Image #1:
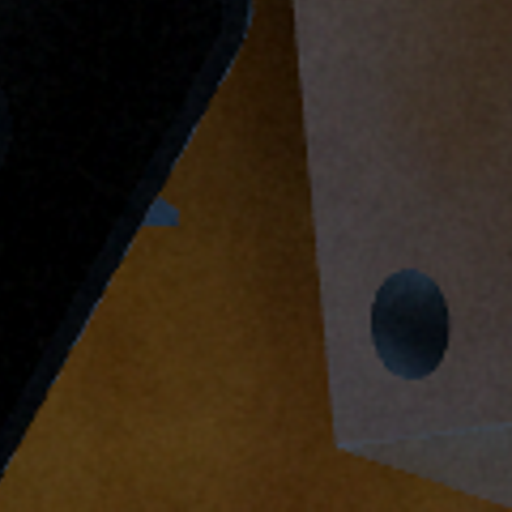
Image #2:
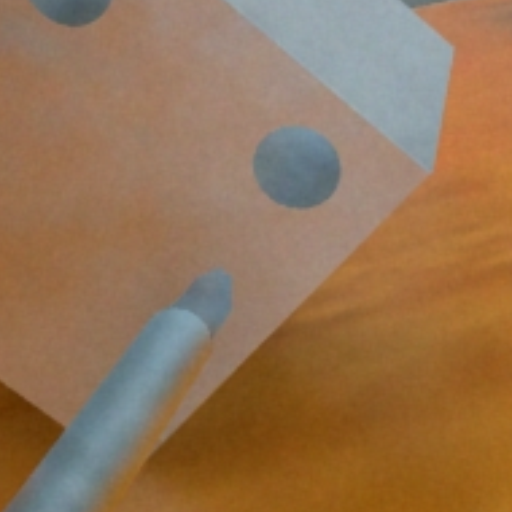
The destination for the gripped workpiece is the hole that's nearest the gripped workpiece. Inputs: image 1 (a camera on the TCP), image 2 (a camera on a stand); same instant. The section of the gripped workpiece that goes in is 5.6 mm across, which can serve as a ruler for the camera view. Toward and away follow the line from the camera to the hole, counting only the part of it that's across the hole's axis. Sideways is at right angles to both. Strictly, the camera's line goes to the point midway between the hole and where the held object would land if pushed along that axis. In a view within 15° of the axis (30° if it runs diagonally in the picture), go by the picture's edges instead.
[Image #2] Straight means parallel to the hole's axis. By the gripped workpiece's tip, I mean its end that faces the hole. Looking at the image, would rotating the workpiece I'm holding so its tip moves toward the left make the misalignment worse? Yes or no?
No
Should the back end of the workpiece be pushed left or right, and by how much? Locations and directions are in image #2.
Right, 5°
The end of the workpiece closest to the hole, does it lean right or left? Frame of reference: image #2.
It leans right.
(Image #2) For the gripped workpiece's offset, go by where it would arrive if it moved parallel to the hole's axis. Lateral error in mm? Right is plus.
-2 mm
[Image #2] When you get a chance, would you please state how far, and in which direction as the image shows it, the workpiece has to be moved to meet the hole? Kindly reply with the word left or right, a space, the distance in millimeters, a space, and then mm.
right 2 mm
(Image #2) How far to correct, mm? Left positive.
-2 mm
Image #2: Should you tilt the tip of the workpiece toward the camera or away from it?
toward
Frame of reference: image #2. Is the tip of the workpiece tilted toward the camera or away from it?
away
